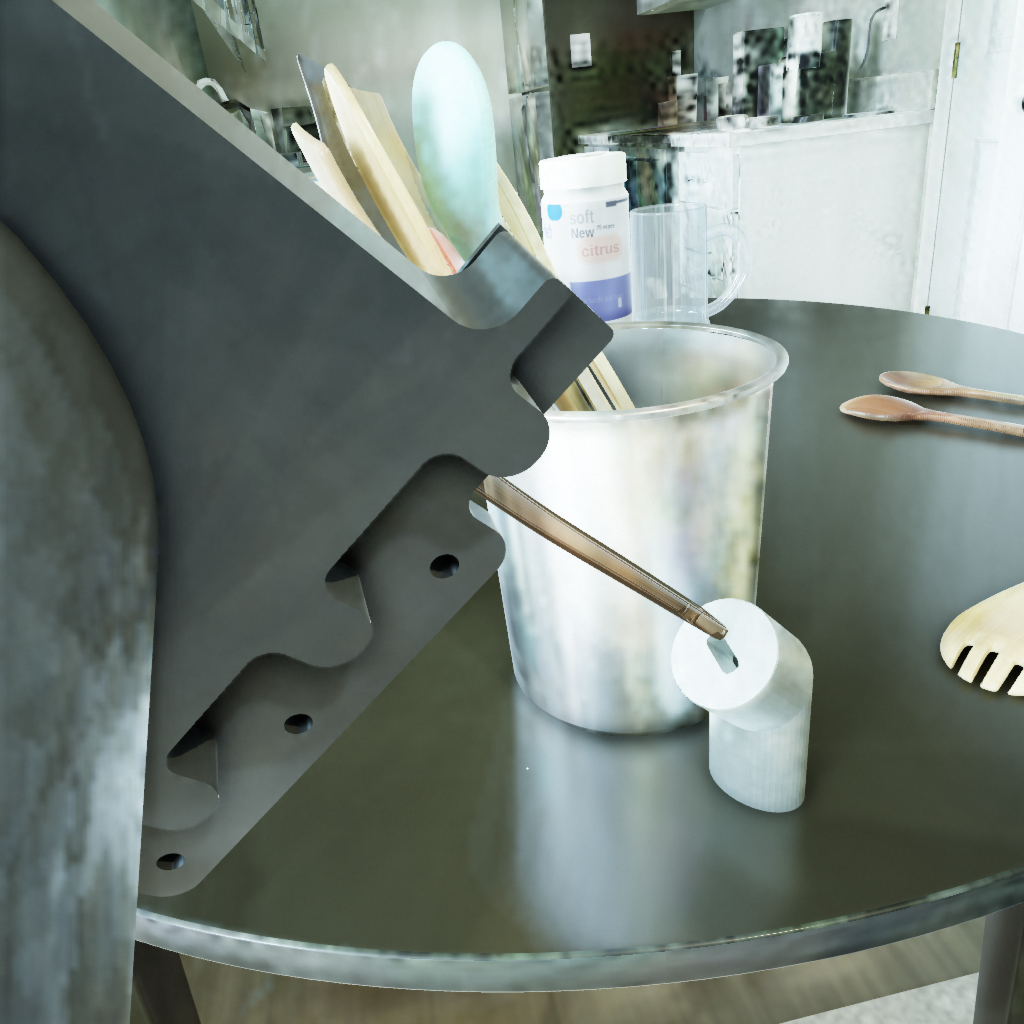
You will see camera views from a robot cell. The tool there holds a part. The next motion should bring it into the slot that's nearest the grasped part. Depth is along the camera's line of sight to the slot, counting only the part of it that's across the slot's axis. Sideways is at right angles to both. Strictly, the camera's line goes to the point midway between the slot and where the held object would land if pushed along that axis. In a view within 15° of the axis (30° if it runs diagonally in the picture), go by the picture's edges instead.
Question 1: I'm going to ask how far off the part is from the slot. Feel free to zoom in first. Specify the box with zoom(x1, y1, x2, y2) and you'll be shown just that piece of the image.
zoom(630, 540, 790, 700)
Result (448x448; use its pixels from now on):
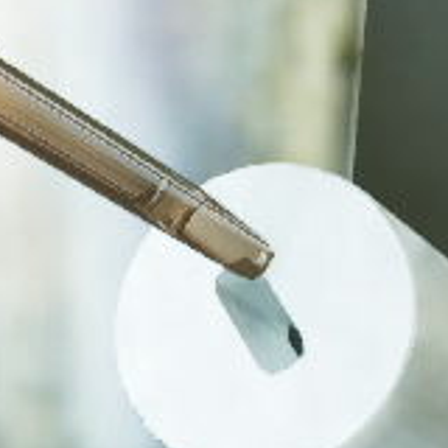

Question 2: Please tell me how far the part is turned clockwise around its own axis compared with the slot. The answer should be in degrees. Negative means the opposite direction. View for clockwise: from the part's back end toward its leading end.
-17

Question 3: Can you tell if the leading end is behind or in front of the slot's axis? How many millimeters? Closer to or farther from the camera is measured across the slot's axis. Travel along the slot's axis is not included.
9.0 mm behind

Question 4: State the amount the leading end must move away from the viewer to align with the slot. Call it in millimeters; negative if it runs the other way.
-9.0

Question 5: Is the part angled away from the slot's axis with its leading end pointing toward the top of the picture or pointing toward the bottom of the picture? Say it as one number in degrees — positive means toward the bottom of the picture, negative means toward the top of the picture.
-1

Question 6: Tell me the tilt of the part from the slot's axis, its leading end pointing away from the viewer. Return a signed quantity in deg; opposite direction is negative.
+7

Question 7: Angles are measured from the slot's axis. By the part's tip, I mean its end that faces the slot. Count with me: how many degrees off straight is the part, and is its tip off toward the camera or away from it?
7 degrees, away from the camera.

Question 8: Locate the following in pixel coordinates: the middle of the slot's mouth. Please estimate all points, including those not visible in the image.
[258, 315]

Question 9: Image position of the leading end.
[226, 236]

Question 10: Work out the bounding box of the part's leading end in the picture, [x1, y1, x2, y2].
[177, 191, 278, 283]

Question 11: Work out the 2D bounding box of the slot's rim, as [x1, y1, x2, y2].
[214, 258, 304, 373]

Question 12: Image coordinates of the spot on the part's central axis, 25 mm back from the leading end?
[153, 190]

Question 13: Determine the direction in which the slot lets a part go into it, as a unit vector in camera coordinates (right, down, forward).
[0.61, 0.41, 0.68]

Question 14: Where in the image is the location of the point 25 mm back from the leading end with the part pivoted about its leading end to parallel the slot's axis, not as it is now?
[137, 174]

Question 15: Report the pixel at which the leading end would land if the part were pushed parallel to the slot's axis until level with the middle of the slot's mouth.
[234, 242]
